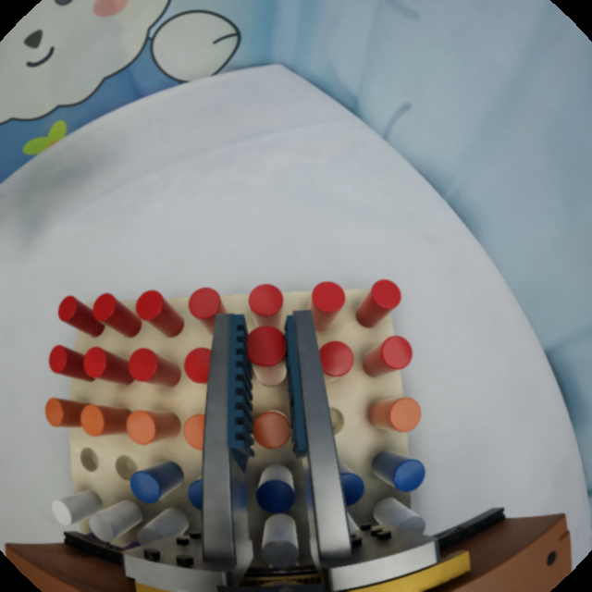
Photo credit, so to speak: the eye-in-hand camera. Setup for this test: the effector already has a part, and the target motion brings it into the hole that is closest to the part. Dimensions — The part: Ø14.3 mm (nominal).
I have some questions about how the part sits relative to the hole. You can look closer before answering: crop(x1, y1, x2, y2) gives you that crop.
crop(220, 320, 320, 420)
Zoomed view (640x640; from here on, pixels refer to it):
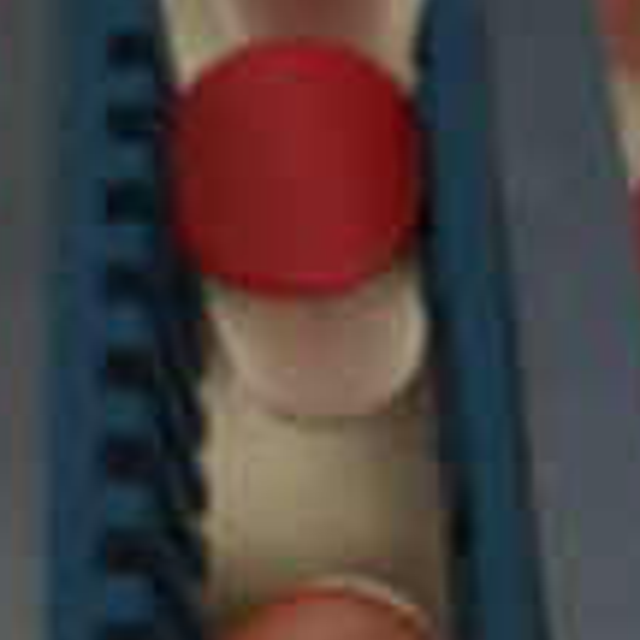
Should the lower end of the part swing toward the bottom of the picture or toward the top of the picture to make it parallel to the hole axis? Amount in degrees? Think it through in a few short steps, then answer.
Lower end at (326, 328)
30 mm back along its center line: (304, 216)
If it were straight, that would be at (305, 259)
The difference has a component of 43.3 px toward the top of the picture
At about 17.19 px/mm, that's 43.3 / 17.19 = 2.5 mm
Its top leans asin(2.5 / 30) = 5° that way, so its lower end points toward the bottom of the picture
=> up, 5°
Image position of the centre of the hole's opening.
(325, 334)
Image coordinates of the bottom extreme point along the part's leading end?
(323, 424)
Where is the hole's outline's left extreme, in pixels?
(232, 332)
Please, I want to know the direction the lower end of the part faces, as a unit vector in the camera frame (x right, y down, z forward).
[-0.05, 0.47, 0.88]
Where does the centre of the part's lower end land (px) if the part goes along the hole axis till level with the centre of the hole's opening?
(328, 334)
